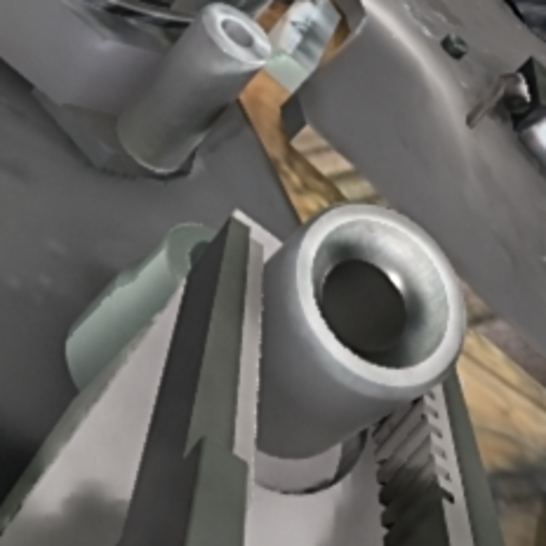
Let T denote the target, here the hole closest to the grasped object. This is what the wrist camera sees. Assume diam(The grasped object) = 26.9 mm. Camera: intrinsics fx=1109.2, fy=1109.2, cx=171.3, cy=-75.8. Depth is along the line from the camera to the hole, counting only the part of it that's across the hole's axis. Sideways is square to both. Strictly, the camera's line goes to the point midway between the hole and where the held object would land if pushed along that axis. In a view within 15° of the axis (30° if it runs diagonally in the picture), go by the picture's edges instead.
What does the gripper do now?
Swing the grasped object's back end 5 degrees left and 2 degrees away from the camera, pivoting on its leading end. Move the grasped object 0.003 m right and 0.002 m towards the camera. Then guide it straight in.
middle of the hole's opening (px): (283, 395)
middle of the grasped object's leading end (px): (282, 368)
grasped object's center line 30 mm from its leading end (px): (365, 303)
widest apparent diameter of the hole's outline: 198 px
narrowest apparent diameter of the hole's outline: 162 px
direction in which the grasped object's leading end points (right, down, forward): [-0.31, 0.60, 0.74]
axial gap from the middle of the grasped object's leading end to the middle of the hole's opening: 0.001 m
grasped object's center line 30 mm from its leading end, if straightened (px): (357, 285)
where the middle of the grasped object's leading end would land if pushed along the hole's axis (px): (279, 371)
